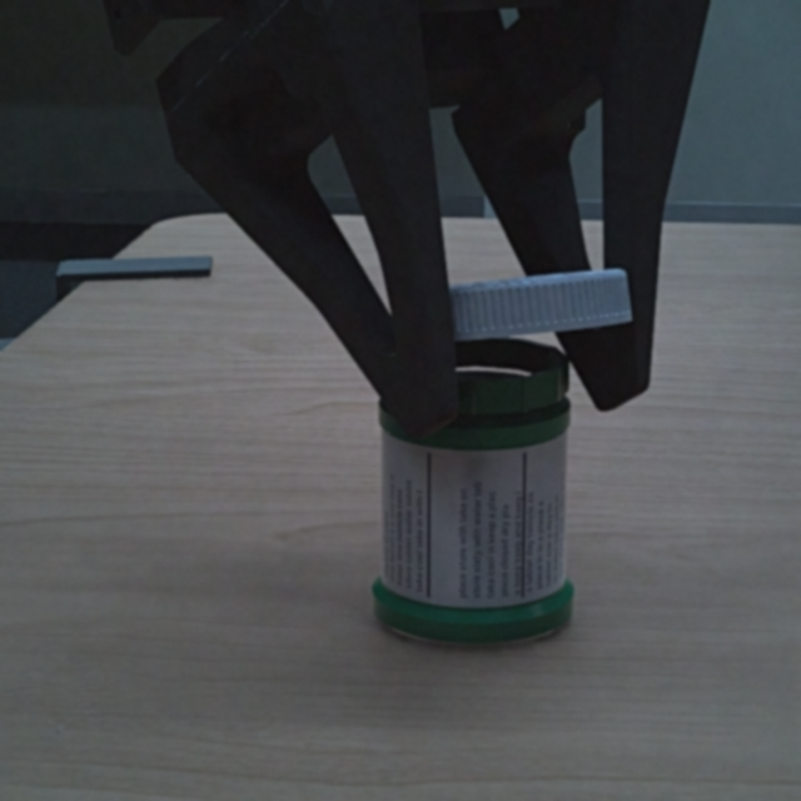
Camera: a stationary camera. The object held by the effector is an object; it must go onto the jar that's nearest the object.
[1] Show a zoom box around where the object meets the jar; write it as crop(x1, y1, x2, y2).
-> crop(381, 150, 801, 570)
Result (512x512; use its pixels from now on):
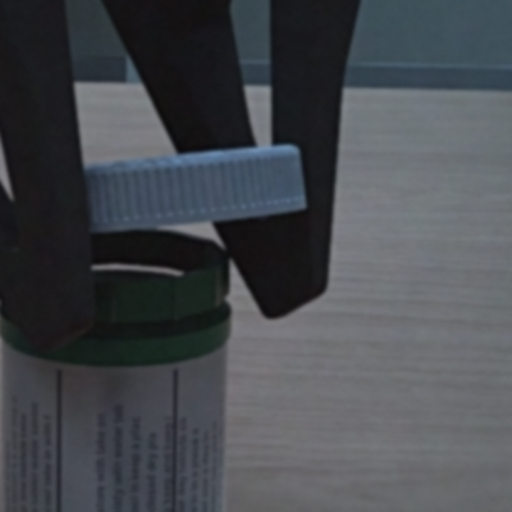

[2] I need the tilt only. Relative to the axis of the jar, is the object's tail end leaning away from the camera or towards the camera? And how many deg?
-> away, 12°

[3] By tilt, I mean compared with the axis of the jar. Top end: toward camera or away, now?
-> away

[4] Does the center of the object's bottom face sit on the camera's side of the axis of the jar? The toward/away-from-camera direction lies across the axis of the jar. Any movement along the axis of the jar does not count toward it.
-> yes

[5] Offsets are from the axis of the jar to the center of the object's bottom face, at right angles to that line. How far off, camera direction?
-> 9.8 mm too close to the camera.

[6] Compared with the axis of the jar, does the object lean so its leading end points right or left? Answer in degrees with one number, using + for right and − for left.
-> 6

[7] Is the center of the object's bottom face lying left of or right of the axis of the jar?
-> right

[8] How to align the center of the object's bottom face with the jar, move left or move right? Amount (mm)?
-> left, 8.2 mm
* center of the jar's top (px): (115, 252)
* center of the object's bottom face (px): (169, 220)
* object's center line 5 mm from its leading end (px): (166, 187)
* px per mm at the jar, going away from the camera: 1.6
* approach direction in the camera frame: [0.01, 0.96, 0.27]
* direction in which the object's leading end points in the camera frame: [0.10, 0.99, 0.06]
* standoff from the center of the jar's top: 7.4 mm
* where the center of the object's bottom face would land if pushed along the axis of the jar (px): (168, 268)
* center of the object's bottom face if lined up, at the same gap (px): (115, 205)
